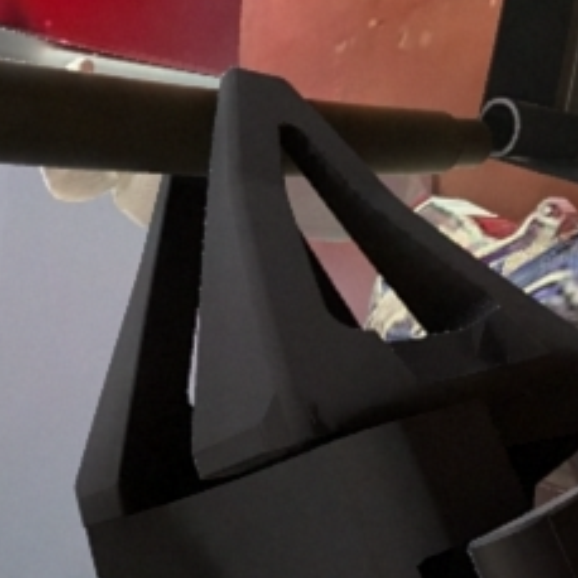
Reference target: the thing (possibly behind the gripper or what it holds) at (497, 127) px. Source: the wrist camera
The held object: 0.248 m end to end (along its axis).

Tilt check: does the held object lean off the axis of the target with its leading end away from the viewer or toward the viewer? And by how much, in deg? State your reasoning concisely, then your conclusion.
If it were straight, the held object would be seen about 47° from end-on
It's seen about 33° from end-on
Its back end leans 47 - 33 = 14° toward the viewer, so its leading end points away from the viewer
So: away, 14°

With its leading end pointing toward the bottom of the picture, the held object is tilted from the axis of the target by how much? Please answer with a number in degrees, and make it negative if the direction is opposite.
-4

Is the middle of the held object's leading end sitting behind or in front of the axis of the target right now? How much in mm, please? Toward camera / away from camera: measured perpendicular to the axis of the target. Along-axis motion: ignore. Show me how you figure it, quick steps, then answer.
Leading end at (473, 142), target at (497, 127)
Gap along the axis ≈ 9.6 mm
Pushed straight in, it lands at (497, 145)
Its miss has a component of 3.2 px toward the viewer
Scale that way ≈ 2.47 px/mm
Offset = 3.2 / 2.47 = 1.3 mm
So: in front, 1.3 mm

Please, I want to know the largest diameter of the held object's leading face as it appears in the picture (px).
49 px

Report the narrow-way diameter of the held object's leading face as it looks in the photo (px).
41 px

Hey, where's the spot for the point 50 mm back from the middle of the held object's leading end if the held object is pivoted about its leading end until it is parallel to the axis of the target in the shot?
(319, 119)

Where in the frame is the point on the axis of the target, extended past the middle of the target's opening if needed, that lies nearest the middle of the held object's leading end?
(473, 124)
